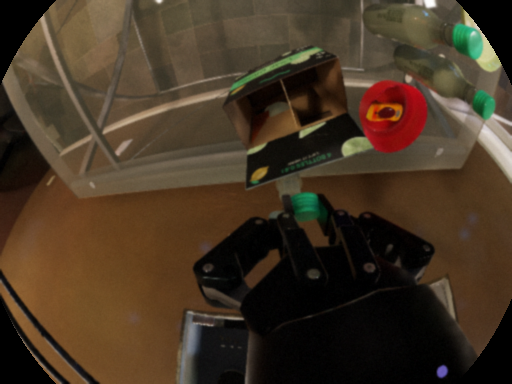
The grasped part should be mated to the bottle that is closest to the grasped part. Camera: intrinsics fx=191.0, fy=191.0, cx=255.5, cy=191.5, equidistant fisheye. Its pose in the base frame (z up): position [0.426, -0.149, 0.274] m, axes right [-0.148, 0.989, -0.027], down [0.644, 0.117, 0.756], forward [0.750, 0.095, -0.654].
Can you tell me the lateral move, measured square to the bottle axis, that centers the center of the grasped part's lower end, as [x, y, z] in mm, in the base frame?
[4.9, -9.9, 0.0]

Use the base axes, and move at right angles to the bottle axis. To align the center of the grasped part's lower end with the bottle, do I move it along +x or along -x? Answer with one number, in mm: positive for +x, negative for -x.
+4.9

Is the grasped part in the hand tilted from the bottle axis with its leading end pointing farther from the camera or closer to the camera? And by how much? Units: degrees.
closer, 12°

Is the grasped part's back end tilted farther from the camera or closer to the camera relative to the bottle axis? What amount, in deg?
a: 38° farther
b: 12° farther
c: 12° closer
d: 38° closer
b

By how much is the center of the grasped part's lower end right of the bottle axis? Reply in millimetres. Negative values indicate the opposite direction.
+11.0

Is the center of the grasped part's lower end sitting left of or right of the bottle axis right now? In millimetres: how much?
right, 11.0 mm

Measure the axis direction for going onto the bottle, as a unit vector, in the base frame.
[0.00, 0.00, -1.00]

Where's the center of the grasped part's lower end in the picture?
(303, 198)

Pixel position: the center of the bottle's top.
(290, 197)

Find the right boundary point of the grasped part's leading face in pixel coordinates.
(318, 197)

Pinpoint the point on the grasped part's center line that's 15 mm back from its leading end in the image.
(305, 214)

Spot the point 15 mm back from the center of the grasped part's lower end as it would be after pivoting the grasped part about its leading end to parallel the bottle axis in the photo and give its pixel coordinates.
(305, 213)

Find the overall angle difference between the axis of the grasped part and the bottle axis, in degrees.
12°
